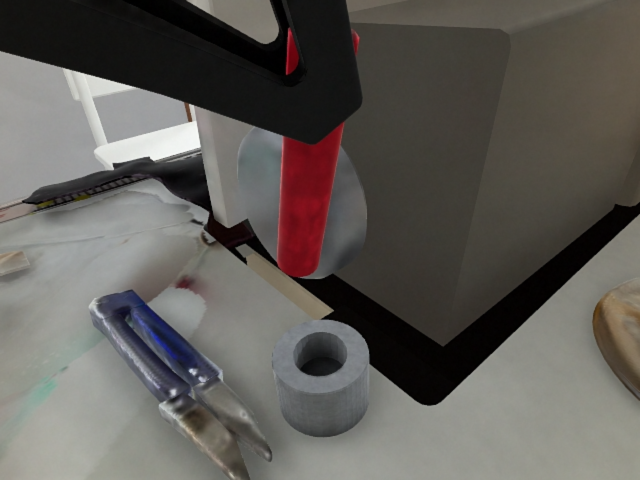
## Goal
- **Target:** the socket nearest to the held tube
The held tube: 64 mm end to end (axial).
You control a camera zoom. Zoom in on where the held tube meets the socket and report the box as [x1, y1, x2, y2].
[130, 70, 470, 410]
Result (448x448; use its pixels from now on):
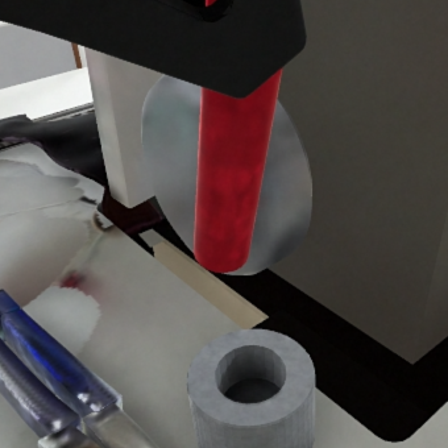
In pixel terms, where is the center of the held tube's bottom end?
[221, 252]
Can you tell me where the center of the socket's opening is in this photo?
[250, 372]
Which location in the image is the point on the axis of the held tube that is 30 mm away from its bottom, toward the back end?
[233, 132]
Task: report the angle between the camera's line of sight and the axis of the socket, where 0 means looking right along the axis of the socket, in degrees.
43 degrees
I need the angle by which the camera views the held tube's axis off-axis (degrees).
50 degrees
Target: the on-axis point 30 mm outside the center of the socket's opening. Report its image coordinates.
[241, 273]
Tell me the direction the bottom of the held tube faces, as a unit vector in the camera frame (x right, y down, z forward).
[-0.11, 0.79, 0.60]
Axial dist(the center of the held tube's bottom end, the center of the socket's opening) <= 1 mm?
no
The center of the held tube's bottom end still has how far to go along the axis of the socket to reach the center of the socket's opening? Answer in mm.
30 mm
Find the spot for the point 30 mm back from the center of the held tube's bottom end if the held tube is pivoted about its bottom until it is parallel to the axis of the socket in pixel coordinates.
[207, 127]
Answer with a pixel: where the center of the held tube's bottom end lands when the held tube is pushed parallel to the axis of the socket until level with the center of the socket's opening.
[232, 349]
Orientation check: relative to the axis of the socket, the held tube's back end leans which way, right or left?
right
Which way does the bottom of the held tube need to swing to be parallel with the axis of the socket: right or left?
right
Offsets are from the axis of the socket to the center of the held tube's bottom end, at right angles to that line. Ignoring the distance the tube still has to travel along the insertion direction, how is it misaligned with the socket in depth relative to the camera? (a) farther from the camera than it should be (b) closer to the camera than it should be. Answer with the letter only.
a
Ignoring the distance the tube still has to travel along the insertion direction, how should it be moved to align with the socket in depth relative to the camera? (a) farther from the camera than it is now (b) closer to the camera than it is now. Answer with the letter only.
b
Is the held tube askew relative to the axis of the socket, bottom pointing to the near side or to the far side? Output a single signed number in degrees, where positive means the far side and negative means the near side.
6
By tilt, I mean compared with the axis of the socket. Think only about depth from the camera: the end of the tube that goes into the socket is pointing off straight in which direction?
Away from the camera
